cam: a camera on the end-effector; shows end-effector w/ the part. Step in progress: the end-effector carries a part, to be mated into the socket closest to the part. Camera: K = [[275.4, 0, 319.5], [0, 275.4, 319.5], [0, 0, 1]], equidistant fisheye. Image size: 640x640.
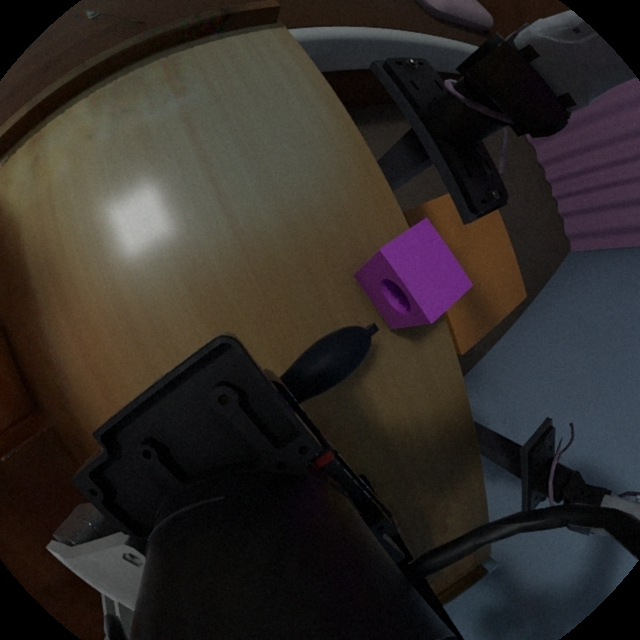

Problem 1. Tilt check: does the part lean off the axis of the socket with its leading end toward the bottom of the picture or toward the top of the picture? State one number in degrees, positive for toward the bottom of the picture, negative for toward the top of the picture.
0

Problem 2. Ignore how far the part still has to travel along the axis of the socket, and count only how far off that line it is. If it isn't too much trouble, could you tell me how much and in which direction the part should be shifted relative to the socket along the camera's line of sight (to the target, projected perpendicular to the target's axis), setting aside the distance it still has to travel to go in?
10 mm away from the camera

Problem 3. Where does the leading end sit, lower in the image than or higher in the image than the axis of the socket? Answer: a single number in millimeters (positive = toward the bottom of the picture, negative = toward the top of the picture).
7

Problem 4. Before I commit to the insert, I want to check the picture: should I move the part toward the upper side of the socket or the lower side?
Move it toward the upper side in the picture.

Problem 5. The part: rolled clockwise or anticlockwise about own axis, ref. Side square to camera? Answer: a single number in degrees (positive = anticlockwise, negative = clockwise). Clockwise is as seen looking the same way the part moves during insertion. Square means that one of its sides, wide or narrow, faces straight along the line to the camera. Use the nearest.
-8

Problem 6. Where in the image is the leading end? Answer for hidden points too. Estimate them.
[376, 325]

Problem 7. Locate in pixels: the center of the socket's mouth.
[395, 297]

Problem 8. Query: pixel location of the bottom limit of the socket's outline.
[408, 314]

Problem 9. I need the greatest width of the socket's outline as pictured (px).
43

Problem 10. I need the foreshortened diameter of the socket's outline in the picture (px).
18

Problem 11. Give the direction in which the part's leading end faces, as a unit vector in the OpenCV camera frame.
[0.80, -0.57, 0.20]

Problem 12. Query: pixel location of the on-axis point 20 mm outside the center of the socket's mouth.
[373, 314]

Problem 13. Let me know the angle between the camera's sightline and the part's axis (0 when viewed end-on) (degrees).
70

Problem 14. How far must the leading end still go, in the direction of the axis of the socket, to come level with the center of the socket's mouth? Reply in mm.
26 mm

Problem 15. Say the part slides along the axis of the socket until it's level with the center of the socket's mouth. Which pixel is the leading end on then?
[406, 301]
